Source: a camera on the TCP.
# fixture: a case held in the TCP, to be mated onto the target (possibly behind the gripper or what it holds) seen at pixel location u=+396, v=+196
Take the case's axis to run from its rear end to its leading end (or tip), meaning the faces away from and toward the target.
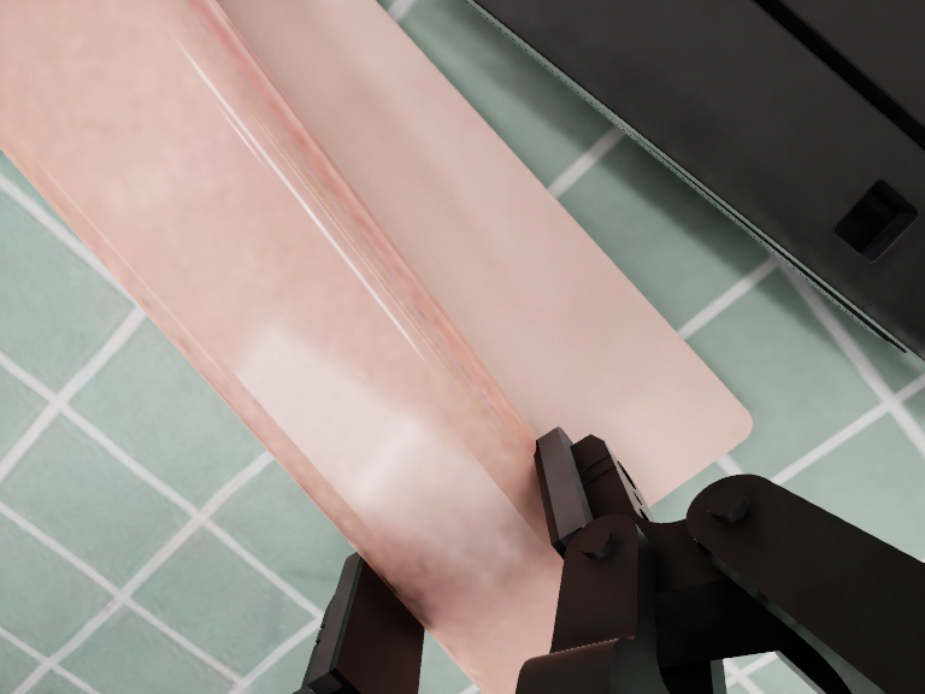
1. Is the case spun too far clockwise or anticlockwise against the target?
clockwise
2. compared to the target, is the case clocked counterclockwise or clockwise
clockwise
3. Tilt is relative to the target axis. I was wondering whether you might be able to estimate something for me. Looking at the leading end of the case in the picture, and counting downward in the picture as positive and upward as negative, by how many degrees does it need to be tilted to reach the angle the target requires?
-1.6°
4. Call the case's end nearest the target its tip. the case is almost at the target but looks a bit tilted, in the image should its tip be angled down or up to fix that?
its tip should be angled up.
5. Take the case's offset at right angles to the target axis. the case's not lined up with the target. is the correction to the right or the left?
to the right
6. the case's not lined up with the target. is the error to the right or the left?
to the left
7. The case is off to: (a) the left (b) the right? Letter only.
a
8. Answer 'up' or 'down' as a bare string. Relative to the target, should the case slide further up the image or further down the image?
up
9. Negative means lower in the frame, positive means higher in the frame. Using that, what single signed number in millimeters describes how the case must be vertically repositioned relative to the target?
+33.2 mm
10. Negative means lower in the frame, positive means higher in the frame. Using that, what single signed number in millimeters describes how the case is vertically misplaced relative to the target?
-33.2 mm
